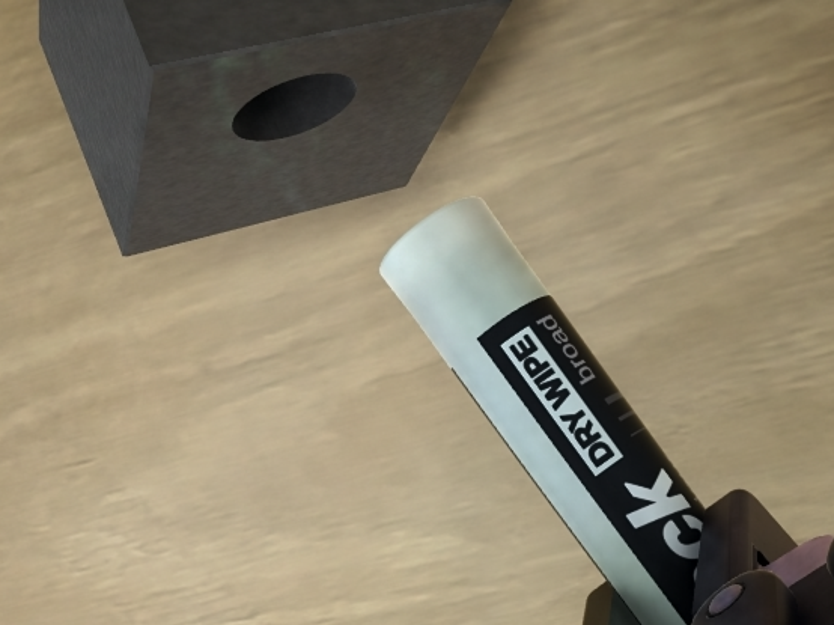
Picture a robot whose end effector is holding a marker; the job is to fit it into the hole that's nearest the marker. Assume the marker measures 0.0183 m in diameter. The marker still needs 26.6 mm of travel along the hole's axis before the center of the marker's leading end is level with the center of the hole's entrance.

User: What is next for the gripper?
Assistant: Tilt the marker's tail end 13° left, pivoting on its leading end. Shift the marker 1.12 cm left and 0.33 cm away from the camera. Then slide it straight in.

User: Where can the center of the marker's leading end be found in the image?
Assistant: (430, 235)

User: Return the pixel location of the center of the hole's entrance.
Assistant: (295, 108)

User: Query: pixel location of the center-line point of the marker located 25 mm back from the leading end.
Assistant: (531, 373)

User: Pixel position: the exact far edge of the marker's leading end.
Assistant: (435, 252)

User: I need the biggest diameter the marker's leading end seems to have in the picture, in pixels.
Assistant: 127

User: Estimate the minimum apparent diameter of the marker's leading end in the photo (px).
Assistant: 35

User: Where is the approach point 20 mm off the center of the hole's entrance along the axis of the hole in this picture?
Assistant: (344, 229)

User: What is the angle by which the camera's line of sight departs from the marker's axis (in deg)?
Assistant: 74

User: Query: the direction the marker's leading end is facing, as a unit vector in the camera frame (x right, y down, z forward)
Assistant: [-0.59, -0.80, 0.10]

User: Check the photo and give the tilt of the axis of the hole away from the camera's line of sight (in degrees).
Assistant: 67

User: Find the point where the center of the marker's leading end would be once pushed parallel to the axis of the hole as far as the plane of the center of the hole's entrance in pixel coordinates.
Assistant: (362, 71)

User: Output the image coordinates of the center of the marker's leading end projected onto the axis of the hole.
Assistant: (360, 269)
